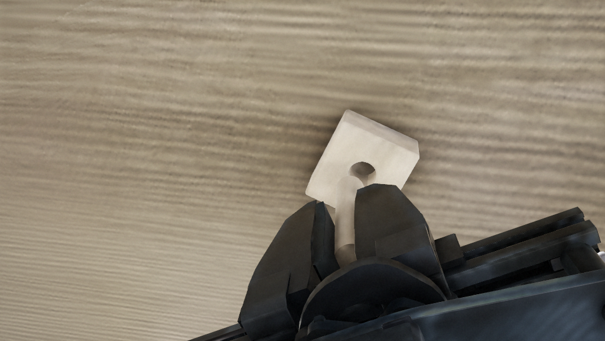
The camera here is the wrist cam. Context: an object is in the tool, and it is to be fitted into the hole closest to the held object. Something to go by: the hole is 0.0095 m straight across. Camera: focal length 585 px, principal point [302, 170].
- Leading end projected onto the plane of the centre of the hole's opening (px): [352, 175]
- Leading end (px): [349, 187]
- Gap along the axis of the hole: 12 mm
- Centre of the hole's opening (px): [362, 175]
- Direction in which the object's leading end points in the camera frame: [0.07, -0.36, 0.93]
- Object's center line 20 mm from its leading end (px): [350, 214]
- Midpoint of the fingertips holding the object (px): [353, 226]
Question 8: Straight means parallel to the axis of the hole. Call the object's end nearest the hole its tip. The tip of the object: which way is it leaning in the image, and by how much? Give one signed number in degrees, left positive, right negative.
5°
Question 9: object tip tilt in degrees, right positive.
-5
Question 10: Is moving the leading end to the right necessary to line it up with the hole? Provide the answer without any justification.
Yes
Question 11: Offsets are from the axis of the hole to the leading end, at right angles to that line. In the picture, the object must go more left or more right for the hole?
More right
